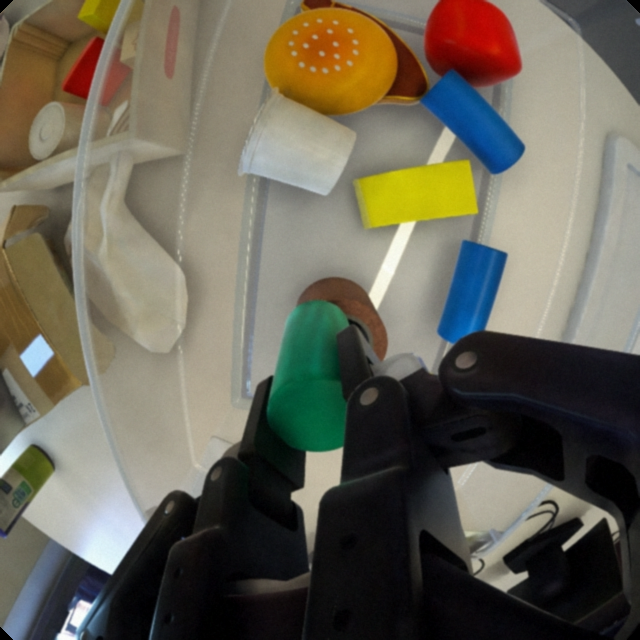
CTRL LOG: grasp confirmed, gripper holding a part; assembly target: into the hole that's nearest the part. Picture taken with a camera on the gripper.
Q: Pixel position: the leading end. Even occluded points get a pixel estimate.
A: [316, 329]

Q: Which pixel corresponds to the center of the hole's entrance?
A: [338, 347]

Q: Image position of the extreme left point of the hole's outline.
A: [306, 348]

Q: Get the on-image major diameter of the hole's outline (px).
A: 62 px

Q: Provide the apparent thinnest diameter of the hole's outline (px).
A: 56 px

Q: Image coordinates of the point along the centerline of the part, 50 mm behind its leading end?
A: [317, 395]

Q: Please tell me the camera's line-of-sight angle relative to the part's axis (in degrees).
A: 24 degrees

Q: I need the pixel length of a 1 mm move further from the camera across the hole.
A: 1.9

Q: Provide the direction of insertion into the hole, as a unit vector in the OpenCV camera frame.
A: [0.00, -0.36, 0.93]

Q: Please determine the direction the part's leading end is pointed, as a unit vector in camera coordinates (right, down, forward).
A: [-0.01, -0.37, 0.93]

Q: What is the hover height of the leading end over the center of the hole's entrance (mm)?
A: 7 mm

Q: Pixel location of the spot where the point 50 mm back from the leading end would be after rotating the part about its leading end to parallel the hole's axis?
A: [315, 393]

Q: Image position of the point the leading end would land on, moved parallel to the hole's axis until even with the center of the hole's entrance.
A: [317, 324]

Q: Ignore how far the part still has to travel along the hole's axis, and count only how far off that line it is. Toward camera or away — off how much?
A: 13 mm toward the camera.

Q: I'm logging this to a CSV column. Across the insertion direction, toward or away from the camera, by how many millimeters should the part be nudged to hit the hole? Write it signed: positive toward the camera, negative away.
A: -13

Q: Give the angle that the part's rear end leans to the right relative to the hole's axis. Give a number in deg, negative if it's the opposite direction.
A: 1

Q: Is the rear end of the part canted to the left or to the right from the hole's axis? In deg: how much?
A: right, 1 degree

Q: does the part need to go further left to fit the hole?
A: no

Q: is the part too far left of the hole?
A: yes

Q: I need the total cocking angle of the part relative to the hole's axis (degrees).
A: 1 degree
